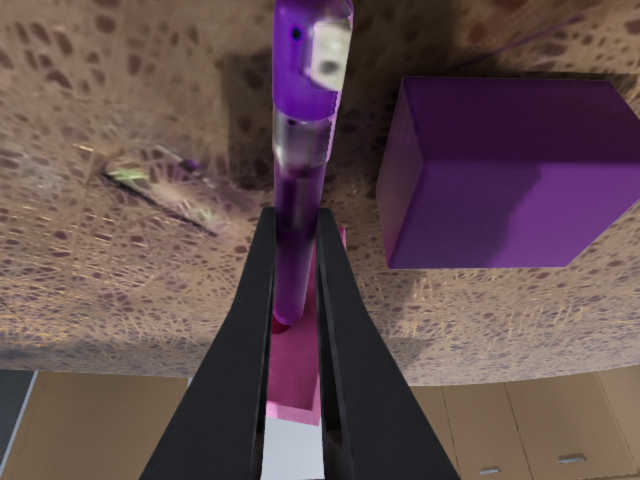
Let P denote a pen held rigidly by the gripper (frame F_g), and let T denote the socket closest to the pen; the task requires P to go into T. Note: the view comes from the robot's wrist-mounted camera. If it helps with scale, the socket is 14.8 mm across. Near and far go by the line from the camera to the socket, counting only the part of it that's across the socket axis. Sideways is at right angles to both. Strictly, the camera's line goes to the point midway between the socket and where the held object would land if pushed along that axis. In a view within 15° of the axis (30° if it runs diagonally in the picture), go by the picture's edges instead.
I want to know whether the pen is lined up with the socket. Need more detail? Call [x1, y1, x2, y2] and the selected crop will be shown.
[230, 230, 350, 350]
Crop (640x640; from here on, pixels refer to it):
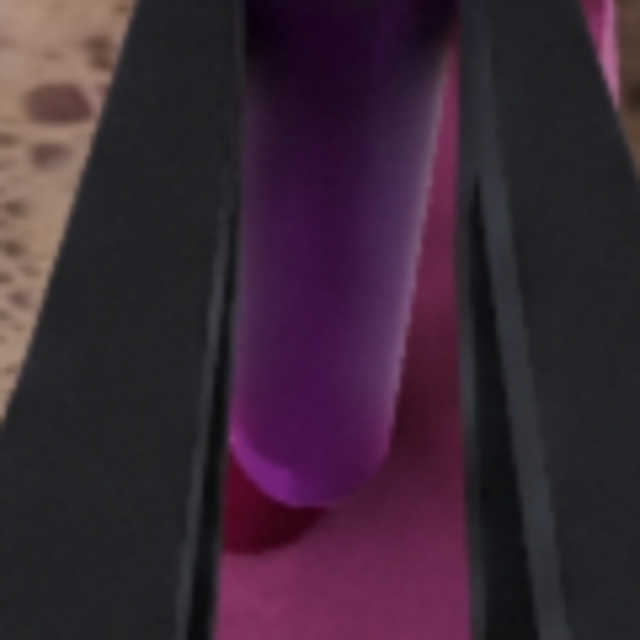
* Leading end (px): (308, 445)
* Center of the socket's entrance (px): (253, 471)
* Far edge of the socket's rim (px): (226, 397)
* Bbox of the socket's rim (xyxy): [168, 391, 339, 555]
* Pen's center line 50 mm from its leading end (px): (335, 130)
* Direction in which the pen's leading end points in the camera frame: [-0.10, 0.56, 0.82]
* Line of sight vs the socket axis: 25°
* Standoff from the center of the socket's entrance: 2 mm
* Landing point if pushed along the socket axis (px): (312, 456)
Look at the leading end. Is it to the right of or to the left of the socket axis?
Right
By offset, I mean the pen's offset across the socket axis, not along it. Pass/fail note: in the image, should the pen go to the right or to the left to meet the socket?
To the left
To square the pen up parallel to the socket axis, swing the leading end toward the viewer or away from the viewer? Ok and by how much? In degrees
Toward, 4°
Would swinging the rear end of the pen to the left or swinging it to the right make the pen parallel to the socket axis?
Left
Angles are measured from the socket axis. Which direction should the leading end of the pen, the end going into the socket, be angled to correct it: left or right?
right
